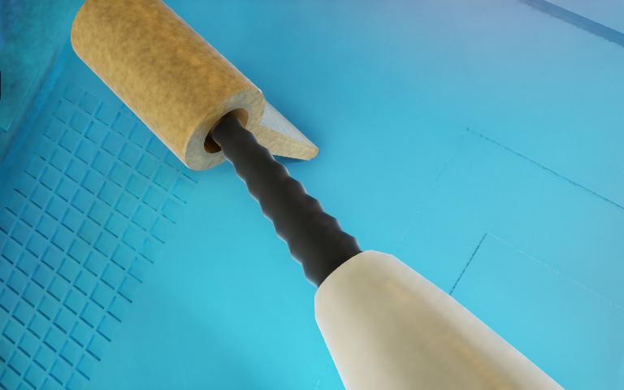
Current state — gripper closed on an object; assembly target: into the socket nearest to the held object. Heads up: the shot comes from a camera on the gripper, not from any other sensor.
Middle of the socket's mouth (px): (226, 131)
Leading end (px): (226, 129)
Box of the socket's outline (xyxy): [204, 107, 248, 153]
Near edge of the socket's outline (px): (216, 121)
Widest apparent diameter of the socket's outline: 58 px
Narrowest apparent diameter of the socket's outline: 26 px
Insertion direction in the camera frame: [-0.69, -0.66, 0.30]
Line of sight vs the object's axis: 57°
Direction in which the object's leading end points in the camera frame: [-0.59, -0.70, 0.40]
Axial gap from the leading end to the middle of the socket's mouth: 1.1 mm
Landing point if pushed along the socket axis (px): (222, 125)
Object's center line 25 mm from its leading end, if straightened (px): (315, 215)
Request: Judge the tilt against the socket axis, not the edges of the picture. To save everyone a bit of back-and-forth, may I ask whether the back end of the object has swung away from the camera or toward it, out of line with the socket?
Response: Toward
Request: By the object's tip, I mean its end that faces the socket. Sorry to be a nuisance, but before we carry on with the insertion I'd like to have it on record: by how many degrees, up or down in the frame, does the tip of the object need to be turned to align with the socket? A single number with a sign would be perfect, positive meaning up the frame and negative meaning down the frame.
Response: -6°
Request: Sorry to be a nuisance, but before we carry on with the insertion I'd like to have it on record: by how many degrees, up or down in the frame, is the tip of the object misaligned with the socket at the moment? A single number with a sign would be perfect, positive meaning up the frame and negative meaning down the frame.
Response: +6°
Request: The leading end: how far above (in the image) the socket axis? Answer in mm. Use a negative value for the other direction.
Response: 0.2
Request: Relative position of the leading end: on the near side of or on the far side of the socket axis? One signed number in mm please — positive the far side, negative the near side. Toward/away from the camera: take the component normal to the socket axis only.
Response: -2.9
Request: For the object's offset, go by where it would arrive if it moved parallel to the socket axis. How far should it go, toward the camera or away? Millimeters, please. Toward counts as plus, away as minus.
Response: -2.9 mm
